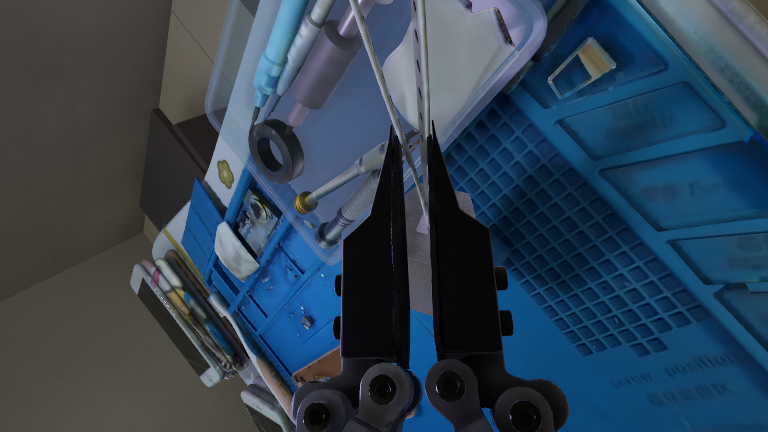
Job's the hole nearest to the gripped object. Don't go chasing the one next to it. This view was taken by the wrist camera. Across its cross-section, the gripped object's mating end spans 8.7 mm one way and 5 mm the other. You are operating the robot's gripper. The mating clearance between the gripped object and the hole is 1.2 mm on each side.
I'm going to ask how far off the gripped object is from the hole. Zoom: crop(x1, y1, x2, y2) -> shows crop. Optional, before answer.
crop(380, 160, 480, 260)
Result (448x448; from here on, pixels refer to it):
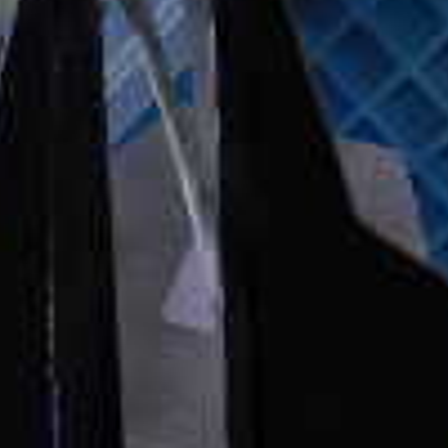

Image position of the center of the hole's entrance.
(225, 275)

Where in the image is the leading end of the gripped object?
(221, 258)

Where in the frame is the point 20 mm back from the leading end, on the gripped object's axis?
(193, 115)

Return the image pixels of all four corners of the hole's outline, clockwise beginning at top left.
(205, 211), (291, 233), (246, 342), (158, 318)

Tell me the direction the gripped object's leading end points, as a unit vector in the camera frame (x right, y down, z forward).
[0.18, 0.51, 0.84]

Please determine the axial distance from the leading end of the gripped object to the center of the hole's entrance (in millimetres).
2.2

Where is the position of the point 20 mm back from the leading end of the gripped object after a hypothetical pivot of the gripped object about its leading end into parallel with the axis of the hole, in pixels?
(205, 99)

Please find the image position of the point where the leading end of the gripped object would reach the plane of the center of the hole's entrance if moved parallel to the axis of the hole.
(222, 273)

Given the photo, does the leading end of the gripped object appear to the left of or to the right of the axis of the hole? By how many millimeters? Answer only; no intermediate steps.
0.2 mm left

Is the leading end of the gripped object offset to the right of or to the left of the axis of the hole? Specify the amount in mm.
0.2 mm left

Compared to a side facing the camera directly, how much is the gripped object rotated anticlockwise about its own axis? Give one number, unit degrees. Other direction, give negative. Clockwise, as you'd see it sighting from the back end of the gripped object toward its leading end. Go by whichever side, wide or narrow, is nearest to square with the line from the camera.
5

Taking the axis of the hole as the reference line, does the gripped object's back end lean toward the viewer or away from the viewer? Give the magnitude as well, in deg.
4° toward

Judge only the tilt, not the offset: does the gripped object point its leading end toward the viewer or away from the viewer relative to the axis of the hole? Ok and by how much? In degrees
4° away

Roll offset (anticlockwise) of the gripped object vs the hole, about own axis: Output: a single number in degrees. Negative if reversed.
33

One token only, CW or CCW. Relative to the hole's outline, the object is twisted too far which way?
CCW
